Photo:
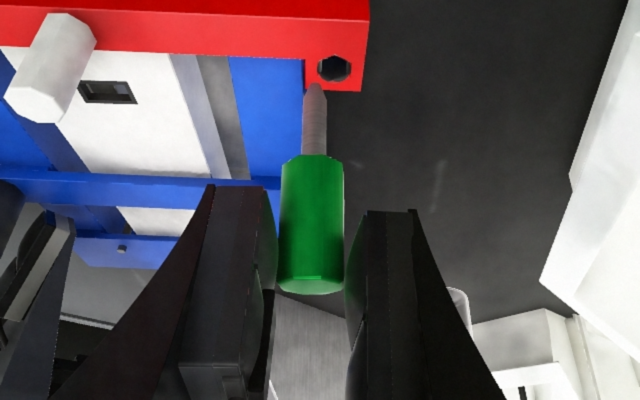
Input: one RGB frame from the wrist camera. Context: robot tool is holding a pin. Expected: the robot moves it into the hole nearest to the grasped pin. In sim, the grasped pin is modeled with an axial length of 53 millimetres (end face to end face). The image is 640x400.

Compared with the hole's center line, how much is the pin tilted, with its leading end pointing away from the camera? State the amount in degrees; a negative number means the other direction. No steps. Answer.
-7
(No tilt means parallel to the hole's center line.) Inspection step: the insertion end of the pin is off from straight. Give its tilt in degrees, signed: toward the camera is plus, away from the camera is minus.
7°
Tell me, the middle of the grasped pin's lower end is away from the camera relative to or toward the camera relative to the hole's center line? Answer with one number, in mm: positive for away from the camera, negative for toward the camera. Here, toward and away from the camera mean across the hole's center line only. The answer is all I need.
-2.8
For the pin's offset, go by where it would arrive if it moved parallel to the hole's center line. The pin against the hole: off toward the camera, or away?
toward the camera
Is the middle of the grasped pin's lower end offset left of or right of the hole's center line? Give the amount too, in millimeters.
Left, 4.8 mm
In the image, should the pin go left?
No
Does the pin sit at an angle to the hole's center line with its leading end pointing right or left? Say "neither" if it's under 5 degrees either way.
neither
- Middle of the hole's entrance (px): [334, 69]
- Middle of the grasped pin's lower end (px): [315, 84]
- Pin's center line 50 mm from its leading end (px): [311, 274]
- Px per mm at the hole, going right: 3.7
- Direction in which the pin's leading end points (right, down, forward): [0.01, -0.91, 0.41]
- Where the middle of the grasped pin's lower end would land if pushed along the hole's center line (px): [316, 60]
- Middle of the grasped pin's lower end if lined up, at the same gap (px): [333, 93]
